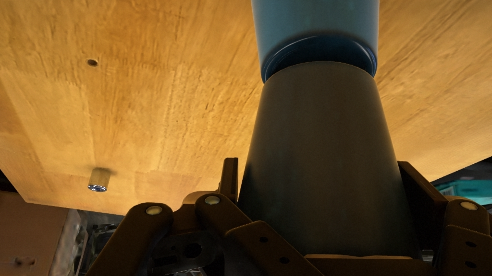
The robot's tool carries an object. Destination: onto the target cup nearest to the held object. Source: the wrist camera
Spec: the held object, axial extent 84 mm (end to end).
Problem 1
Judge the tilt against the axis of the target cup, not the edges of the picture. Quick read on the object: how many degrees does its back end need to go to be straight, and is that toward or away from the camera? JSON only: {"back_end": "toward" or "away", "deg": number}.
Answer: {"back_end": "toward", "deg": 6}
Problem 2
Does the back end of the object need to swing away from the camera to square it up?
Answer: No
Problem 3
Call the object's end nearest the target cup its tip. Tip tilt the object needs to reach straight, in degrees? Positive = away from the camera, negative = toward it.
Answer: +6°
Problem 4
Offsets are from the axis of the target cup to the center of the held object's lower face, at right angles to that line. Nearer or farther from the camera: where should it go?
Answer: nearer
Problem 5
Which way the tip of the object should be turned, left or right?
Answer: It should be turned to the left.
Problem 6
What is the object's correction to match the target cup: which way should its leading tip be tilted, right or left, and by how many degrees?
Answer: Left, 2 degrees
